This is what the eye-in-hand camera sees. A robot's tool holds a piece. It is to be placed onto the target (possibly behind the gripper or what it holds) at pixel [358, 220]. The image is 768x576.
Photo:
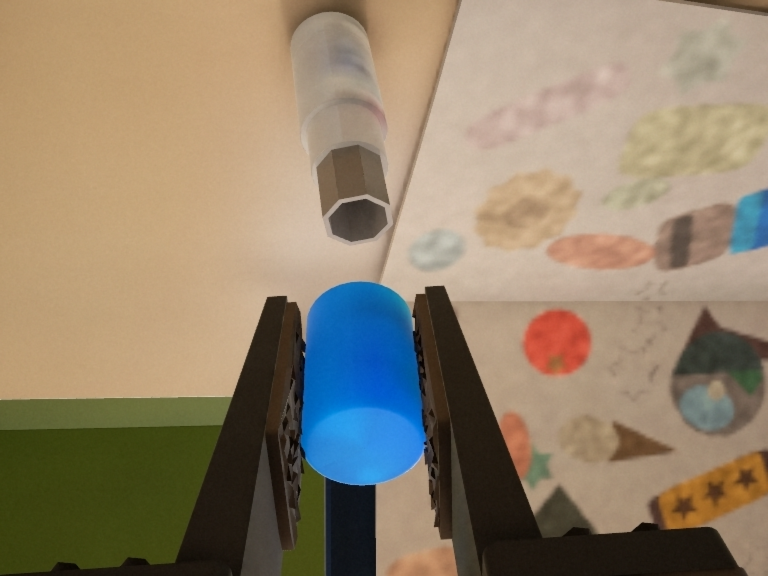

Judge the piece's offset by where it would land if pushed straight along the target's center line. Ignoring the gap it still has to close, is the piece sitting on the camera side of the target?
Yes
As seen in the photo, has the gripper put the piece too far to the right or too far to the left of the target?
It has put it too far to the left.
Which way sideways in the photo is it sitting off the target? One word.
left
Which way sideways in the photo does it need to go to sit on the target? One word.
right
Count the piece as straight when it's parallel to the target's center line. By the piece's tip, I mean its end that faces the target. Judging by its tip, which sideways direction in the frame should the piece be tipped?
Left
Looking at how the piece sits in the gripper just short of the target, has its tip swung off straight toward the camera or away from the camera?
Its tip has swung 14° away from the camera.
